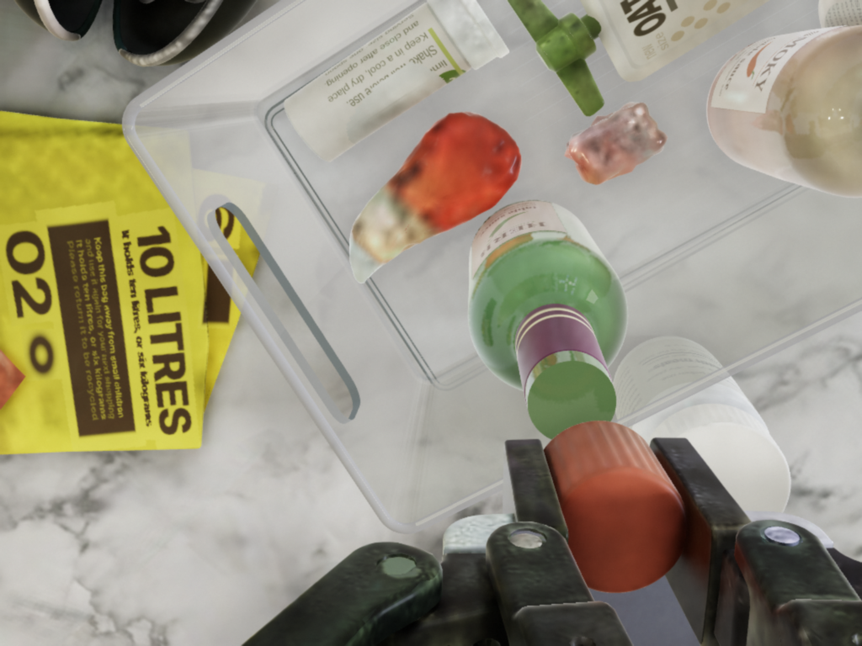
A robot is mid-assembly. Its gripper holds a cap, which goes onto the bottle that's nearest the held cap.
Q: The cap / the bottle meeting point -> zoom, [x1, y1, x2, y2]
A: [460, 230, 750, 520]
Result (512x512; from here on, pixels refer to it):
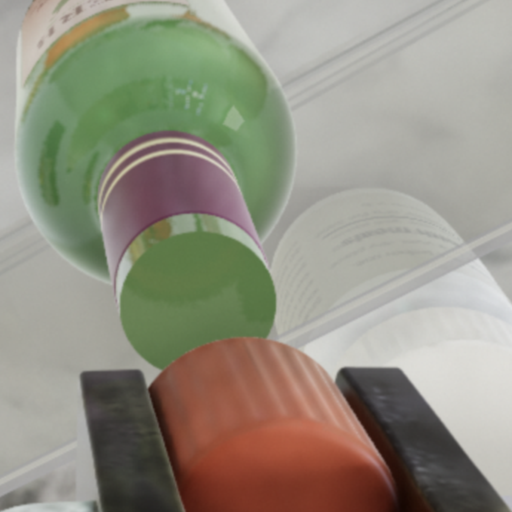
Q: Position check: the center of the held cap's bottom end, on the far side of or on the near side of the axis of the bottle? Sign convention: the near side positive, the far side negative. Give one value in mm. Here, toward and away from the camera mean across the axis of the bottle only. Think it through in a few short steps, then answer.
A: Leading end at (239, 438), bottle at (197, 305)
Gap along the axis ≈ 35.7 mm
Pushed straight on, it lands at (204, 317)
Its miss has a component of 13.0 px to the far side
Scale that way ≈ 7.11 px/mm
Offset = 13.0 / 7.11 = 1.8 mm
Final answer: -1.8
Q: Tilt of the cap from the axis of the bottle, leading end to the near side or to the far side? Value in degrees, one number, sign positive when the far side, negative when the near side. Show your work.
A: If it were straight, the cap would be seen about 27° from end-on
It's seen about 27° from end-on
Its rear end leans 27 - 27 = 0°
Final answer: 0
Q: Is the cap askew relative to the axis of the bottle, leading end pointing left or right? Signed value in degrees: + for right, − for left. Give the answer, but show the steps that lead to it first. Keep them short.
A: Leading end at (239, 438)
10 mm back along its center line: (257, 480)
If it were straight, that would be at (252, 482)
The difference has a component of 5.9 px right
At about 9.85 px/mm, that's 5.9 / 9.85 = 0.6 mm
Its rear end leans asin(0.6 / 10) = 3° that way, so its leading end points left
Final answer: -3
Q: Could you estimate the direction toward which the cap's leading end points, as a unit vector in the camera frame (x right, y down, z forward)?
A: [0.00, -0.26, 0.97]
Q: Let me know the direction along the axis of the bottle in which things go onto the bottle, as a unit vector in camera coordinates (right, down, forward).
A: [0.06, -0.27, 0.96]
